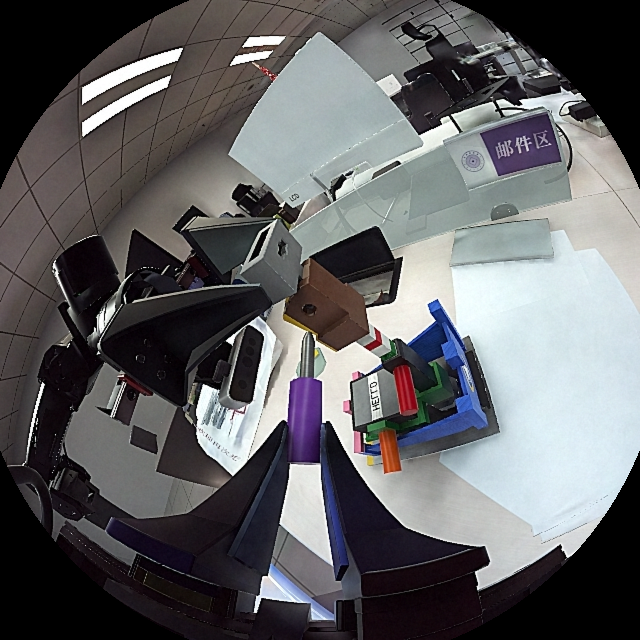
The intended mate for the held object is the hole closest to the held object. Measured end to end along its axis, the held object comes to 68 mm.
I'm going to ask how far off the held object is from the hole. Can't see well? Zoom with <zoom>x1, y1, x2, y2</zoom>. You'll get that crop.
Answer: <zoom>250, 270, 360, 380</zoom>
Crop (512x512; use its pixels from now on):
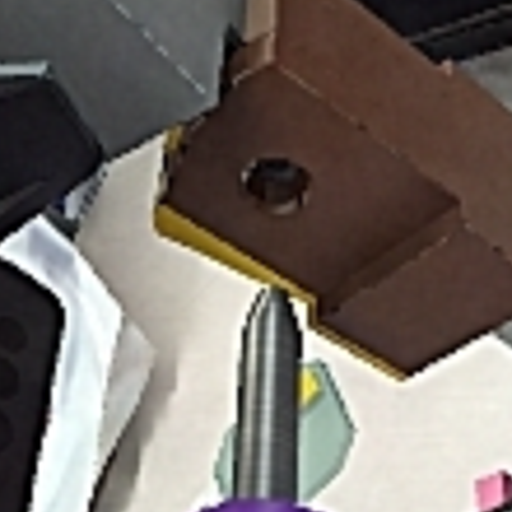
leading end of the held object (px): (273, 292)
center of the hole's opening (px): (275, 185)
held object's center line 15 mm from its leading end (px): (268, 403)
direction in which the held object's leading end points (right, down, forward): [0.01, -0.78, 0.63]
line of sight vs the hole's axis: 45°
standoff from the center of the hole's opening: 10.9 mm
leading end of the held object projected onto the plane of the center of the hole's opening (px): (277, 223)
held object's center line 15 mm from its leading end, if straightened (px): (268, 399)

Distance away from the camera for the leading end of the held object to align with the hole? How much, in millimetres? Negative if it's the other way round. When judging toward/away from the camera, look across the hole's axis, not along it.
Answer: -6.7

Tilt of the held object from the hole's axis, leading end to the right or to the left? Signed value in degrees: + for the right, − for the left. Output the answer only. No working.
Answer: 0
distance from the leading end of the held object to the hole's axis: 6.7 mm
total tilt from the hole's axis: 4°
